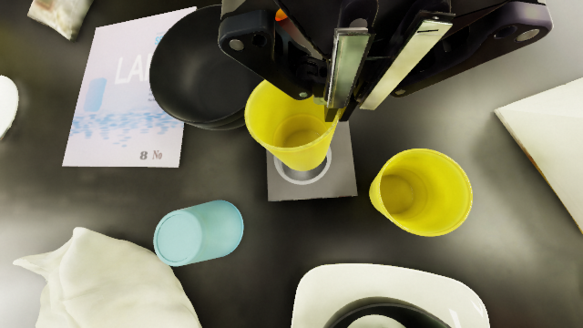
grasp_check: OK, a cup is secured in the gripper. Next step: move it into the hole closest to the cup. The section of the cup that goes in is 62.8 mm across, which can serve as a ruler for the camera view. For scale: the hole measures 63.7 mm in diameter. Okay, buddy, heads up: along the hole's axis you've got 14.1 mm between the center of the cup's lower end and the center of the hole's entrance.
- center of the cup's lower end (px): (303, 149)
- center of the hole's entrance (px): (301, 155)
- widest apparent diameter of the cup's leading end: 46 px
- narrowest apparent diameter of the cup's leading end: 41 px
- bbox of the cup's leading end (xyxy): [281, 129, 327, 171]
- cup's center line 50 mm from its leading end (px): (297, 127)
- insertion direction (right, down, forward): [0.15, 0.19, 0.97]
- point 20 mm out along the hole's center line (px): (300, 151)
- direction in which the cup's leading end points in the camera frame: [0.18, 0.35, 0.92]
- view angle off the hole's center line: 14°
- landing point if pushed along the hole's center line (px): (304, 152)
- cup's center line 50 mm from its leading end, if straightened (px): (298, 135)
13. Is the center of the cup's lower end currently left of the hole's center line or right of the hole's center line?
right
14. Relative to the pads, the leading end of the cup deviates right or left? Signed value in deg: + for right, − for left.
8
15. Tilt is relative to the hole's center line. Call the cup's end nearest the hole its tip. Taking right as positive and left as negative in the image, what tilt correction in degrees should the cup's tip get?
-2°
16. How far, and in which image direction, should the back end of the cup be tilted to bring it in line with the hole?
2° to the right
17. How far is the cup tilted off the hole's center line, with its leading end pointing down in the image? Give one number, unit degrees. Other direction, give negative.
10
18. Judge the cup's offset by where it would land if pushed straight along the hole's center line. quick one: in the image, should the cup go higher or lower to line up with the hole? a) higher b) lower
b
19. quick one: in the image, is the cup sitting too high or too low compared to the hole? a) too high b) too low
a
